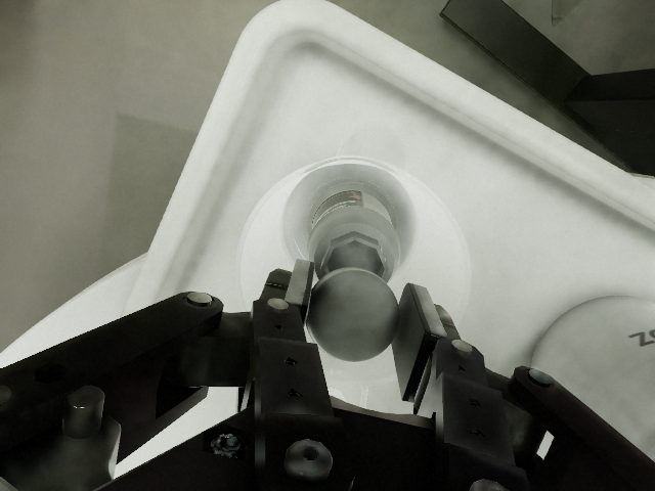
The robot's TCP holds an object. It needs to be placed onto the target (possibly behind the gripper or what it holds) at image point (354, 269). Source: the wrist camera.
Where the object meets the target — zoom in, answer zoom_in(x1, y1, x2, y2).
zoom_in(270, 220, 450, 400)
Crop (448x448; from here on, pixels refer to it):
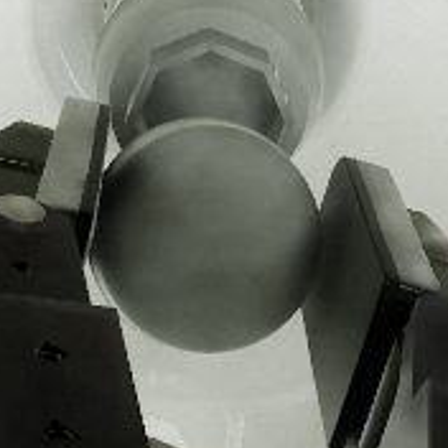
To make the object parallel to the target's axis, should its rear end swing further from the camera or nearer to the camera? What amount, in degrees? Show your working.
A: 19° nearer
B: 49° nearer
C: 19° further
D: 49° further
Leading end at x=202, y=233
10 mm back along its center line: x=210, y=239
If it were straight, that would be at x=203, y=266
The difference has a component of 24.5 px nearer to the camera
At about 7.32 px/mm, that's 24.5 / 7.32 = 3.3 mm
Its rear end leans asin(3.3 / 10) = 19° that way, so its leading end points further from the camera
Answer: C
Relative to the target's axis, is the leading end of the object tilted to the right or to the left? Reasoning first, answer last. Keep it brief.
Leading end at x=202, y=233
10 mm back along its center line: x=210, y=239
If it were straight, that would be at x=203, y=266
The difference has a component of 8.8 px to the right
At about 7.96 px/mm, that's 8.8 / 7.96 = 1.1 mm
Its rear end leans asin(1.1 / 10) = 6° that way, so its leading end points to the left
Answer: Left
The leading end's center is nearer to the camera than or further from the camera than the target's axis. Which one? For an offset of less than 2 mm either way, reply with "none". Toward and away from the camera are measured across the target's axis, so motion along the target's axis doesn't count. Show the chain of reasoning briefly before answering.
Leading end at x=202, y=233, target at x=209, y=123
Gap along the axis ≈ 21.7 mm
Pushed straight on, it lands at x=199, y=175
Its miss has a component of 51.5 px further from the camera
Scale that way ≈ 6.3 px/mm
Offset = 51.5 / 6.3 = 8.2 mm
Answer: Further
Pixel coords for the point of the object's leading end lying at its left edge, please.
x=85, y=240
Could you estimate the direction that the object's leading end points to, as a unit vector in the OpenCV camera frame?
[-0.06, 0.07, 1.00]
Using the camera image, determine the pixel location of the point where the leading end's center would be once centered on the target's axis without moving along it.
x=213, y=176
